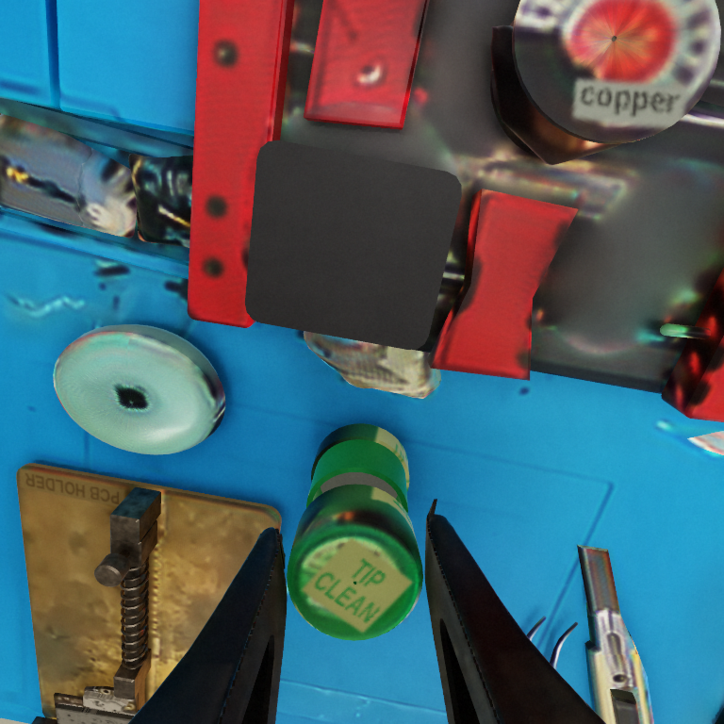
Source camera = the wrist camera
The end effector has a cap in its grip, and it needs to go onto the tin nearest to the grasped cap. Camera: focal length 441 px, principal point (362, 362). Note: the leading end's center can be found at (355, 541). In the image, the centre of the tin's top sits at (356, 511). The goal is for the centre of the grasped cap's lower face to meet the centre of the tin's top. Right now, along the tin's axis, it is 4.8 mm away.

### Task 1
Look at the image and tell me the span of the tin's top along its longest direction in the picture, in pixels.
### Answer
103 px
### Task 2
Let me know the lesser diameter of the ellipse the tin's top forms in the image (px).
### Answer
85 px
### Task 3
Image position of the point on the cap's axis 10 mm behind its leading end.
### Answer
(355, 563)
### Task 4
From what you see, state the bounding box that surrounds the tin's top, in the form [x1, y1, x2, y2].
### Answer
[306, 467, 408, 552]
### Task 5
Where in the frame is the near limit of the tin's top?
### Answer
(361, 467)
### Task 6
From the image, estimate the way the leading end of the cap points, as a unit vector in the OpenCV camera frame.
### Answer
[-0.02, -0.11, 0.99]
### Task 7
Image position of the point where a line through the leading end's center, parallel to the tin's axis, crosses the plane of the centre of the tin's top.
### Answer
(356, 528)
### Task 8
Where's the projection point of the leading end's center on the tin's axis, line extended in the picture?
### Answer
(355, 524)
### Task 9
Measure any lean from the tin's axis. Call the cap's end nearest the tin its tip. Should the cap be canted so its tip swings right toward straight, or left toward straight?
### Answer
Right
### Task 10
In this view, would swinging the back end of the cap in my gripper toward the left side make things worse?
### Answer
No
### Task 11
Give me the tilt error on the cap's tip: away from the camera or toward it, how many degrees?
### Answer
Away from the camera, 13°
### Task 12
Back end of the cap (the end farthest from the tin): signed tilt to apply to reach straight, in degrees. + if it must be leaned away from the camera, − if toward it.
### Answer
13°
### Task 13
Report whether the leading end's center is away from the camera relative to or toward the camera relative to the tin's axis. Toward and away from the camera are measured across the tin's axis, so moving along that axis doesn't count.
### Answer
away
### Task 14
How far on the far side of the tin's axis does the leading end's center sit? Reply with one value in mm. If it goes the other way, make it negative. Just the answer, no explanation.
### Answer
5.2
